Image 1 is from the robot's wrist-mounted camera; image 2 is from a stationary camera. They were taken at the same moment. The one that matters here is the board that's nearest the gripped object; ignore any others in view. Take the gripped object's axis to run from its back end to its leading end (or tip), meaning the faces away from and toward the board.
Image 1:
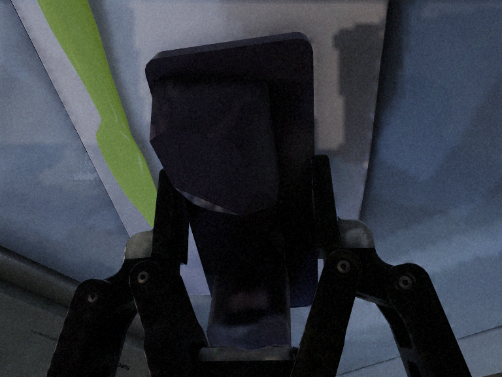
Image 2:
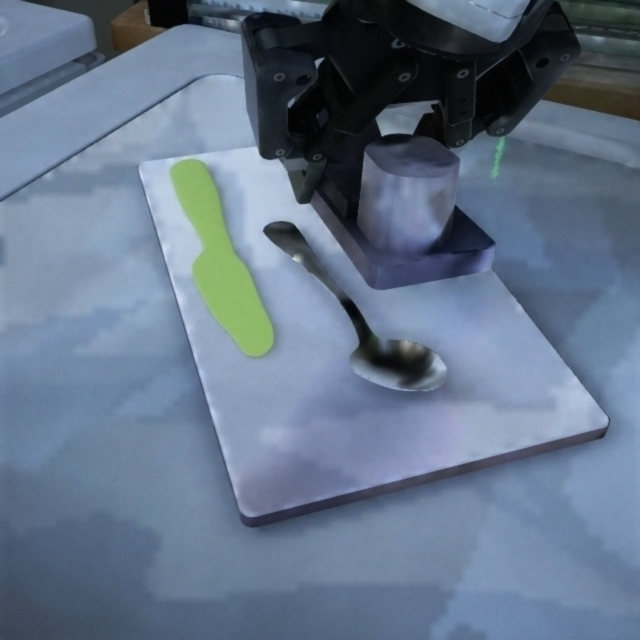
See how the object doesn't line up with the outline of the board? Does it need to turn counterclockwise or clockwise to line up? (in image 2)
clockwise
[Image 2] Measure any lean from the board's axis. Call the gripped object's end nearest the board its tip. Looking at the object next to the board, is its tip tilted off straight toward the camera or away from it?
Its tip is tilted off toward the camera.
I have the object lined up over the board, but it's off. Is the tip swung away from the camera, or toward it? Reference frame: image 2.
Toward the camera.
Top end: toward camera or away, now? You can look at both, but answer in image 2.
away
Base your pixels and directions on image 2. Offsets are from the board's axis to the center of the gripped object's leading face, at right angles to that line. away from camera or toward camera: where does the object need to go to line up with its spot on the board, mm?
toward camera, 6.1 mm
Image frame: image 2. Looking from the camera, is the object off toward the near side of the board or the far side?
Far side
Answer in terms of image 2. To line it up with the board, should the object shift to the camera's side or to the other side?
the camera's side
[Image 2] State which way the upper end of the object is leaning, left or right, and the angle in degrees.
Right, 3 degrees
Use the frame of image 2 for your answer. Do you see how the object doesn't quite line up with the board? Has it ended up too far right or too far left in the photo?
It's ended up too far right.
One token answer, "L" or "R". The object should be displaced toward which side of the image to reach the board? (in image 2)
L
